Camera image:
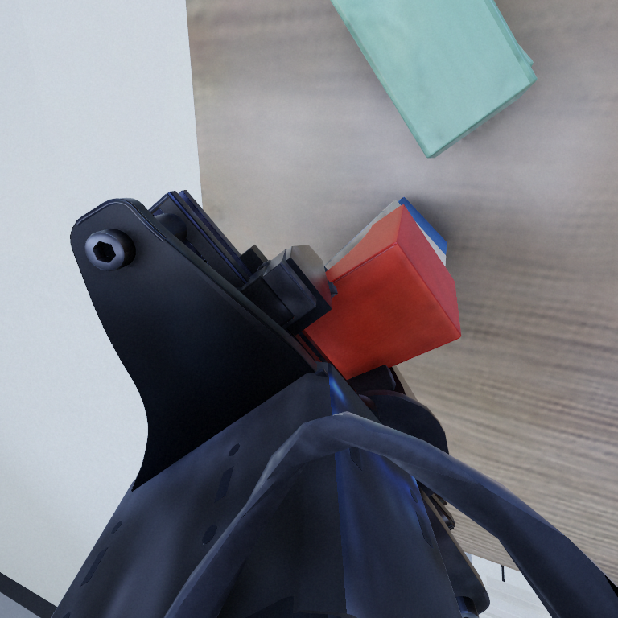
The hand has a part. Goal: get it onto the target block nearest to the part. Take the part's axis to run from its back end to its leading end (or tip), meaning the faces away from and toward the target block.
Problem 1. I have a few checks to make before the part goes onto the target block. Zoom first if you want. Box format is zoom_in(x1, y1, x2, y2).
zoom_in(270, 70, 600, 400)
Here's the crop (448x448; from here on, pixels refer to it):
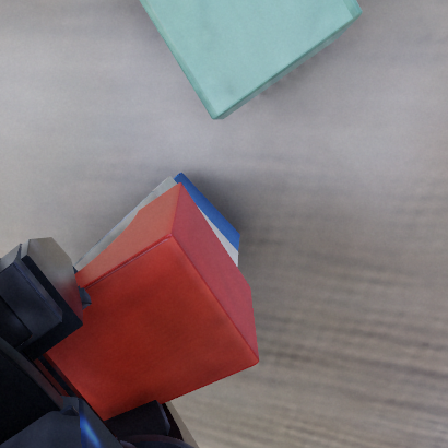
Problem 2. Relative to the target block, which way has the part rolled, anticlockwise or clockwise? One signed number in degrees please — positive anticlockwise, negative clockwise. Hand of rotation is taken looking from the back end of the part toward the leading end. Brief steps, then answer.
Across its leading end, its midline runs from (70, 254) to (141, 343)
Matched to the target block, that would run from (64, 260) to (148, 339)
So it's rolled about 9° clockwise
Answer: -9
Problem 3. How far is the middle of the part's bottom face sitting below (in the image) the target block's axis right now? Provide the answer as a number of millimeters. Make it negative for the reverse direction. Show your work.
Leading end at (107, 300), target block at (103, 313)
Gap along the axis ≈ 5.9 mm
Pushed straight on, it lands at (113, 293)
Its miss has a component of 21.7 px toward the top of the picture
Scale that way ≈ 3.57 px/mm
Offset = 21.7 / 3.57 = 6.1 mm
Answer: -6.1
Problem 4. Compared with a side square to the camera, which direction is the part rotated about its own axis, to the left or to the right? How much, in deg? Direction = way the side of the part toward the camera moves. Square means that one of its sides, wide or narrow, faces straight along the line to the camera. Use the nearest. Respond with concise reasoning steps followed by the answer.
Across its leading end, its midline runs from (70, 254) to (141, 343)
Square to the camera, that would run from (52, 280) to (163, 321)
So it's rolled about 35° to the right
Answer: 35 degrees right
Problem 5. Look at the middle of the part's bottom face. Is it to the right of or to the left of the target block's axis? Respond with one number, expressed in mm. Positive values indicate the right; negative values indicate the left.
2.3
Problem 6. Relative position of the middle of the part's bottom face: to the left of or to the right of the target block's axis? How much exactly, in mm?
2.3 mm right
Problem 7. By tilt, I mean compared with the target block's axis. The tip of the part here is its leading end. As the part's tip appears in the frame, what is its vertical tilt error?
Tip tilted up
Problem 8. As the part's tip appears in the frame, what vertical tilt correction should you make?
Tip tilted down
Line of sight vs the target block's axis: 26 degrees
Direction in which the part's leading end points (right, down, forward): [0.27, -0.52, 0.81]
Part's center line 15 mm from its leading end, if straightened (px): (89, 322)
